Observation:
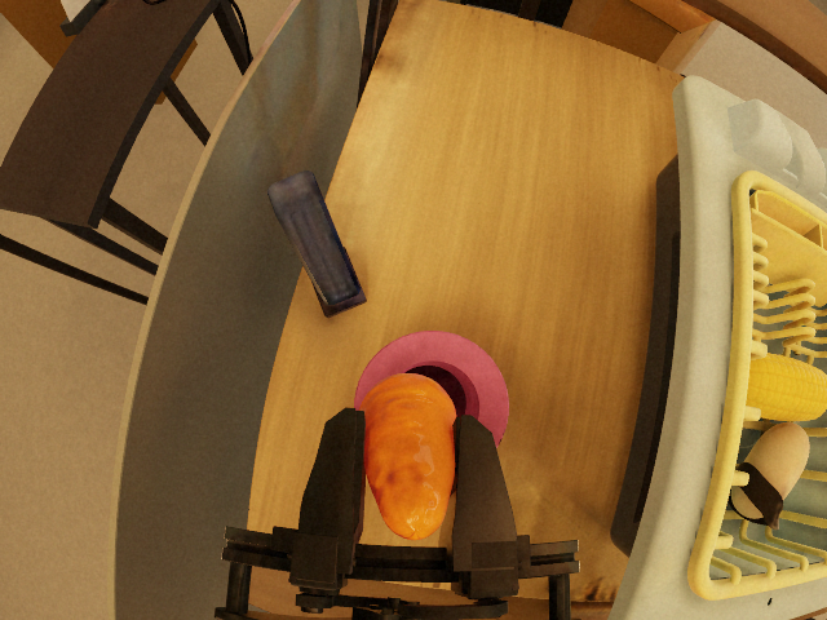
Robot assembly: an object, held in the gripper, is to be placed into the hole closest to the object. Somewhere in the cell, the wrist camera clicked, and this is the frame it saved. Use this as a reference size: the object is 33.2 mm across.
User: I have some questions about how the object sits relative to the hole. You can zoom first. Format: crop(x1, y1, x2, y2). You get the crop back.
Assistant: crop(290, 240, 580, 530)
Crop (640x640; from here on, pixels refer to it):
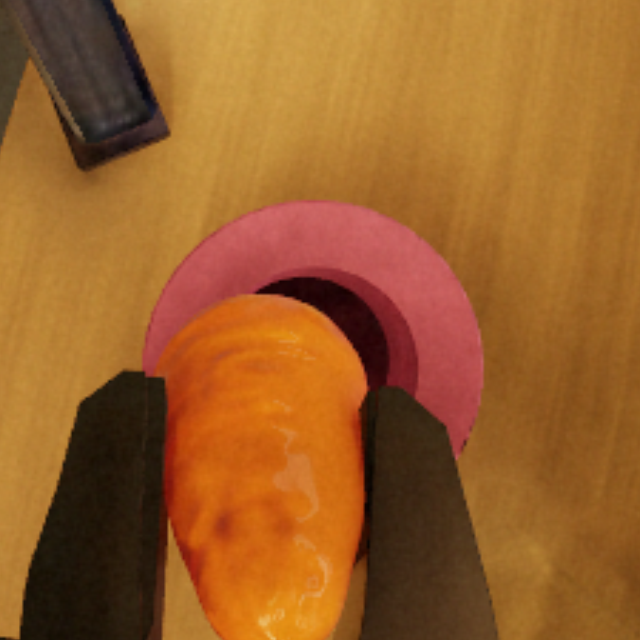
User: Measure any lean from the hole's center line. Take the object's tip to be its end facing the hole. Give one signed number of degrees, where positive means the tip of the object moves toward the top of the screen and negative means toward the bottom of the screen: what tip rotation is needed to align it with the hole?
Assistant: -25
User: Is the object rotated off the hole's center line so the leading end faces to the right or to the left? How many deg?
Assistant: 2 deg left
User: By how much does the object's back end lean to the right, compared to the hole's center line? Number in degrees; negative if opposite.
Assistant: 2
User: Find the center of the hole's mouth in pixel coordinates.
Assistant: [314, 371]
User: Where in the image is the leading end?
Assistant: [257, 381]
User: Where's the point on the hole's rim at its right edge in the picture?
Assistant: [418, 369]
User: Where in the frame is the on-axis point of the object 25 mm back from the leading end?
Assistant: [264, 469]
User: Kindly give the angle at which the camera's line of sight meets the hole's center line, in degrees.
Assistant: 5
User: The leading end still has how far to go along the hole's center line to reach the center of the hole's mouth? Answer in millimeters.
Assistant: Hard to tell when looking along the axis: about 2 to 19 mm. A side view would help.
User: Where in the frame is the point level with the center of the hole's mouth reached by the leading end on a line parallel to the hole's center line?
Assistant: [257, 377]
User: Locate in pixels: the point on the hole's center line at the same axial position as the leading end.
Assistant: [319, 375]
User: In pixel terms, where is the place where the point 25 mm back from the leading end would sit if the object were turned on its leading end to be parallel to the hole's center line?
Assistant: [258, 394]
